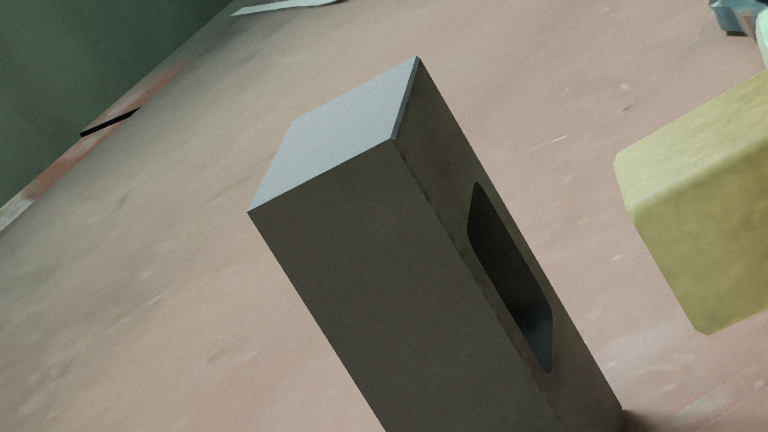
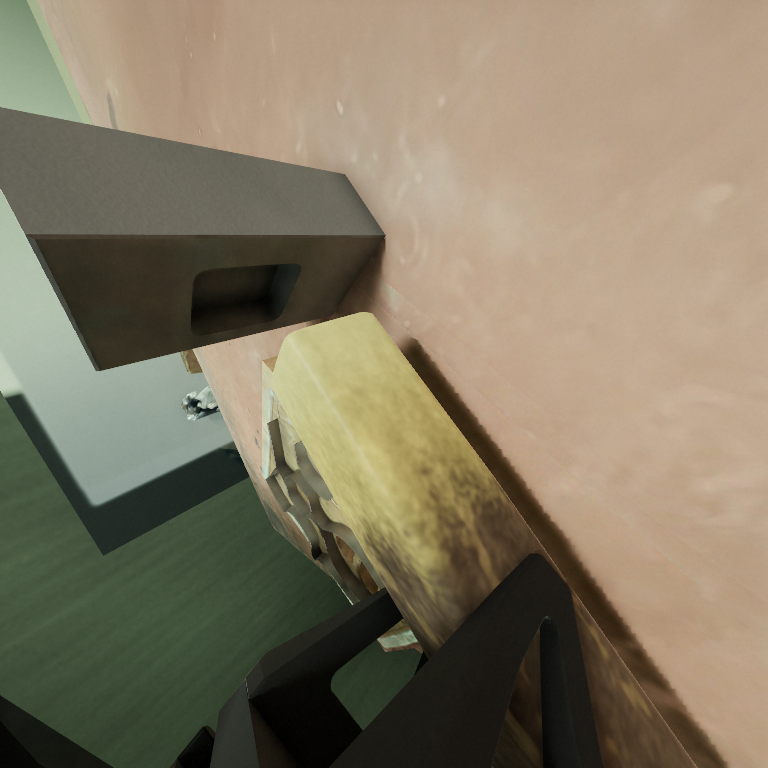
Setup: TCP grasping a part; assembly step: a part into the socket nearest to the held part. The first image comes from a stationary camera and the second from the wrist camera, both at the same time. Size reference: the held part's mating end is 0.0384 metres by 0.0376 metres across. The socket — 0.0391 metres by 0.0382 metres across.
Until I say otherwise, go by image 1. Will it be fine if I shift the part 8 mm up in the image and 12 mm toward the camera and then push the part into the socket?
No. Tilt the part's rear end 2 degrees down in the image and 3 degrees toward the camera, pivoting on its leading end. Turn it 4 degrees clockwise, as seen from its rear end. Then make that move, and guide it straight in.
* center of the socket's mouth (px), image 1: (512, 275)
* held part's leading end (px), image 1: (652, 247)
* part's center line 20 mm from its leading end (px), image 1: (731, 206)
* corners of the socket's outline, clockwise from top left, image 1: (475, 174), (553, 308), (551, 383), (465, 237)
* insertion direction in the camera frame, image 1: [-0.86, 0.43, 0.27]
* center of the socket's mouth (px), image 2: (247, 300)
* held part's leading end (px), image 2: (317, 345)
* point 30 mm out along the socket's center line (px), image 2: (285, 365)
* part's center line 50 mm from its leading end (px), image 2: (389, 456)
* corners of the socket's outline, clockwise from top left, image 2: (192, 270), (305, 262), (279, 319), (190, 338)
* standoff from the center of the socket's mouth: 30 mm
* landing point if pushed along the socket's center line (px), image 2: (279, 283)
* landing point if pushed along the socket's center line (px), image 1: (536, 301)
